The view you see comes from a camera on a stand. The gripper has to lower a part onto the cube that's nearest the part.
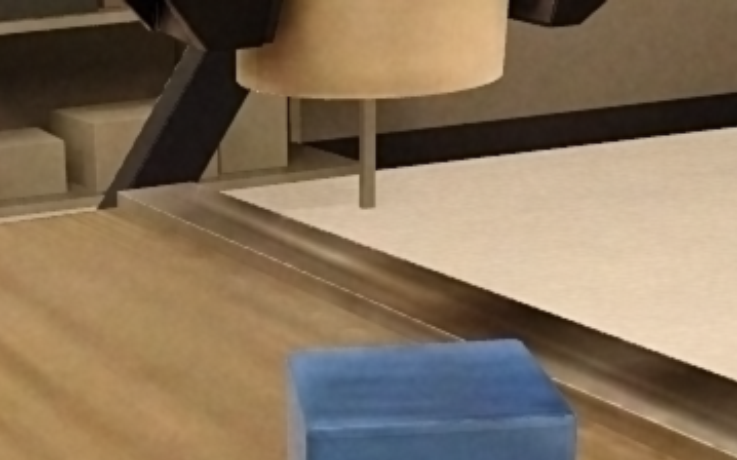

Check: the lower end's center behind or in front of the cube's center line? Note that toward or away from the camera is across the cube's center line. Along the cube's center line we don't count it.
behind
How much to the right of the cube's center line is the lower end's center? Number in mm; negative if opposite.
-6
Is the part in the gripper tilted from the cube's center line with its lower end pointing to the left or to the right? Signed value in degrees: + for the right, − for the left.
-2
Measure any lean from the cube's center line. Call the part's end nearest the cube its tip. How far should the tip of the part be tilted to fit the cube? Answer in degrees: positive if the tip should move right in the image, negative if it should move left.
+2°
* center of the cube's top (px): (422, 378)
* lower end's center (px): (366, 76)
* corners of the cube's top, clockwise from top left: (282, 347), (523, 335), (587, 414), (306, 426)
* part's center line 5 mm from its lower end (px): (367, 30)
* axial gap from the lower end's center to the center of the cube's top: 32 mm
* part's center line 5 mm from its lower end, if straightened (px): (366, 30)
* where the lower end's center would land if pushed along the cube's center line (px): (365, 351)
